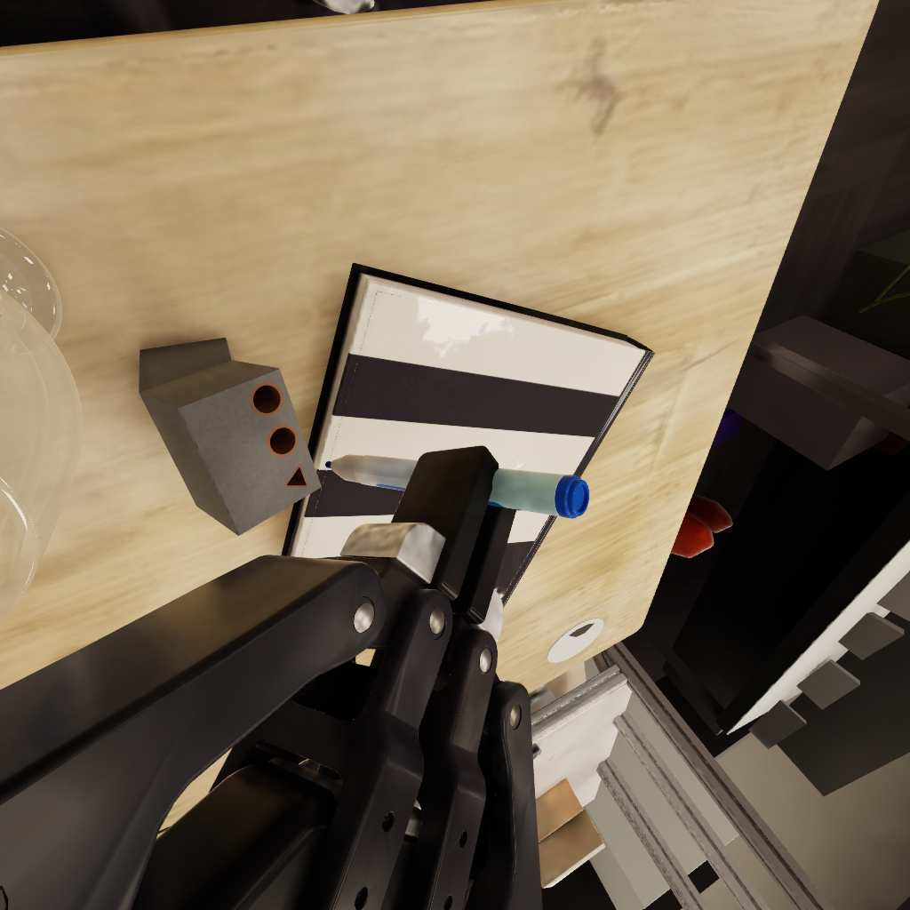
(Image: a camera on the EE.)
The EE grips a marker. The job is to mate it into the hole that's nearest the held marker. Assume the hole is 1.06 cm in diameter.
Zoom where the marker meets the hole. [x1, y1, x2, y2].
[240, 380, 400, 540]
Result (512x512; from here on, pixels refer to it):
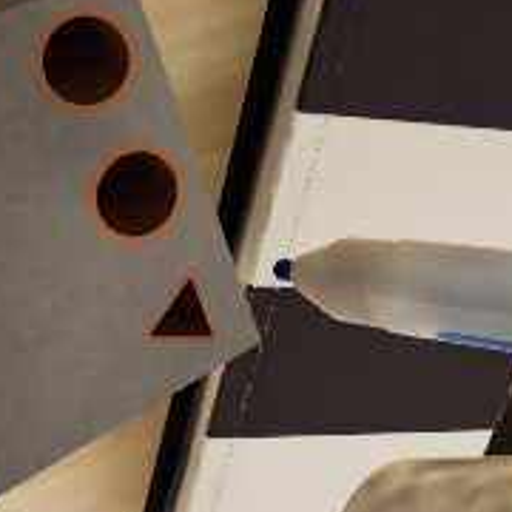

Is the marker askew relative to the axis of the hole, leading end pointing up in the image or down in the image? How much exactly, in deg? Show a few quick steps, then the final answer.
Leading end at [278, 269]
30 mm back along its center line: [454, 292]
If it were straight, that would be at [449, 335]
The difference has a component of 41.5 px up in the image
At about 10.34 px/mm, that's 41.5 / 10.34 = 4.0 mm
Its rear end leans asin(4.0 / 30) = 8° that way, so its leading end points down in the image
Final answer: down, 8°

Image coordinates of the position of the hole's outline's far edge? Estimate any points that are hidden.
[174, 208]

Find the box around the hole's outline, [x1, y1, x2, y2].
[96, 151, 177, 236]

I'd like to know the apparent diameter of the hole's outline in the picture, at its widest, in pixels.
87 px

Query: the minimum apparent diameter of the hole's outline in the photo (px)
78 px

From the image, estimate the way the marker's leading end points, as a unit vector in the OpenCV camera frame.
[-0.75, -0.06, 0.66]

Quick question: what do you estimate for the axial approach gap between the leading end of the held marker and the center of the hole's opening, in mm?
31.6 mm

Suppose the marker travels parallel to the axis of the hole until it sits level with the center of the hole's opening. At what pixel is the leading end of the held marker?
[135, 214]
